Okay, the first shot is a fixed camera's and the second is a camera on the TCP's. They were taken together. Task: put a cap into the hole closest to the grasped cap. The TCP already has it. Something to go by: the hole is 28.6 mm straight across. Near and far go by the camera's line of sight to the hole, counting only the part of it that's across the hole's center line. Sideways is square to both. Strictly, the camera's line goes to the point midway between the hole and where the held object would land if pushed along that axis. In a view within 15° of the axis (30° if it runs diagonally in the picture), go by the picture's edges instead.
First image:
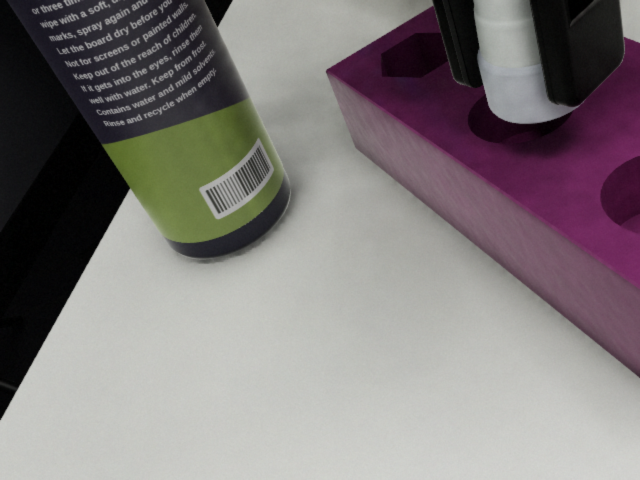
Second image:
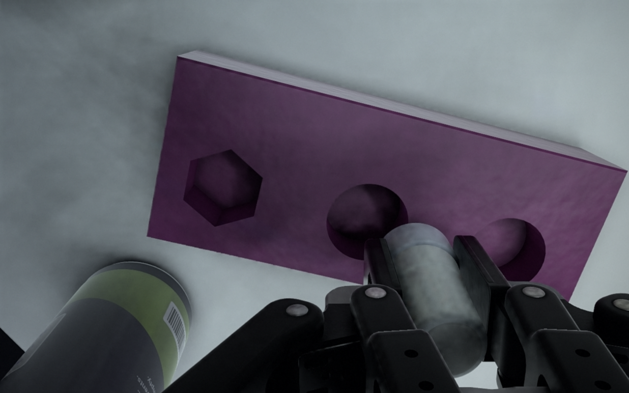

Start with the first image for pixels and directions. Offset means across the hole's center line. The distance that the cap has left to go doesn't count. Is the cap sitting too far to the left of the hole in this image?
No

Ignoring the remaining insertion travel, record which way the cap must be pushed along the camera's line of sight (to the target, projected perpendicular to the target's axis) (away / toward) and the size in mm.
Away, 14 mm

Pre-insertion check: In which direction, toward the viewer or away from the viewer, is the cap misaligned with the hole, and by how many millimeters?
Toward the viewer, 14 mm

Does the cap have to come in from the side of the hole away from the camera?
No
